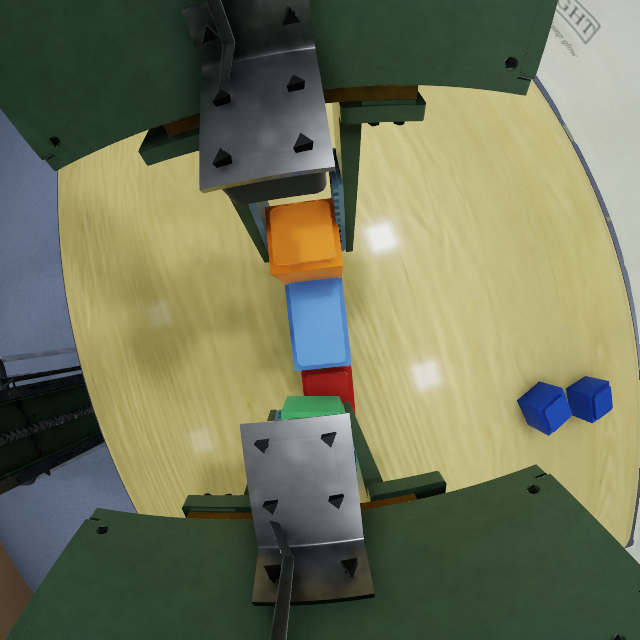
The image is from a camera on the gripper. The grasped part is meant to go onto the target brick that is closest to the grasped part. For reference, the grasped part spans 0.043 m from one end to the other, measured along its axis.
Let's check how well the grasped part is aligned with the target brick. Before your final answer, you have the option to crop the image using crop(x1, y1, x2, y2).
crop(260, 320, 390, 450)
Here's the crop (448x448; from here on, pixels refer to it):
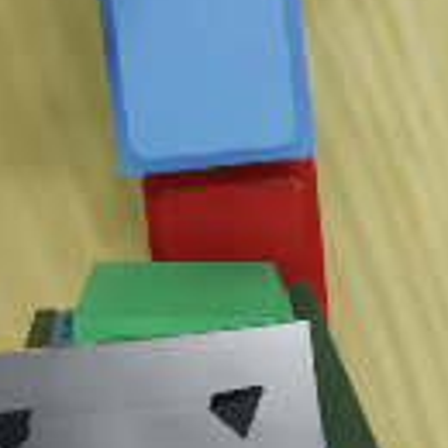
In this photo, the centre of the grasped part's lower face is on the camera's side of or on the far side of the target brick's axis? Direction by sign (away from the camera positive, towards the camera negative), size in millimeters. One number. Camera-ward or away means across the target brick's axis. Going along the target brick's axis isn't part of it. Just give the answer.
17
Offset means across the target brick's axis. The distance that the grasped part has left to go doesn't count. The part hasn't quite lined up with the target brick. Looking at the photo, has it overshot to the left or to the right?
It has overshot to the left.
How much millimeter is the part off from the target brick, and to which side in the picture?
7 mm to the left
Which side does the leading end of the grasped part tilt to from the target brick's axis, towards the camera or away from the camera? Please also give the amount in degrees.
Away, 2 degrees
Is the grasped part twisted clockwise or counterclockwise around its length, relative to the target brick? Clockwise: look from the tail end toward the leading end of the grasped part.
Clockwise
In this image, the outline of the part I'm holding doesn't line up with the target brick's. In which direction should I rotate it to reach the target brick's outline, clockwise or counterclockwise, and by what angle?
Counterclockwise, 6°.
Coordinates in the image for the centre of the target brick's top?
(235,259)
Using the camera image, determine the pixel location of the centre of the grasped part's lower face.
(182,347)
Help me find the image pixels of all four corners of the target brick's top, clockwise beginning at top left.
(153,192), (303,178), (317,323), (169,336)
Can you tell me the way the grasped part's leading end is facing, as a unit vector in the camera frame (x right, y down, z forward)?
[-0.02, 0.02, 1.00]
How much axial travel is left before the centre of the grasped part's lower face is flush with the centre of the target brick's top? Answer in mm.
Hard to tell when looking along the axis: roughly 0 to 13 mm. A look from the side would settle it.
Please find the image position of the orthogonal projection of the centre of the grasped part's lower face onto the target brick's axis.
(235,263)
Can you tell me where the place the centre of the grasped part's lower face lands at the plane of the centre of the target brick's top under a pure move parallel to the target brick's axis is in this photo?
(183,341)
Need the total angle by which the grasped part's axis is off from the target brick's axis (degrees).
4 degrees
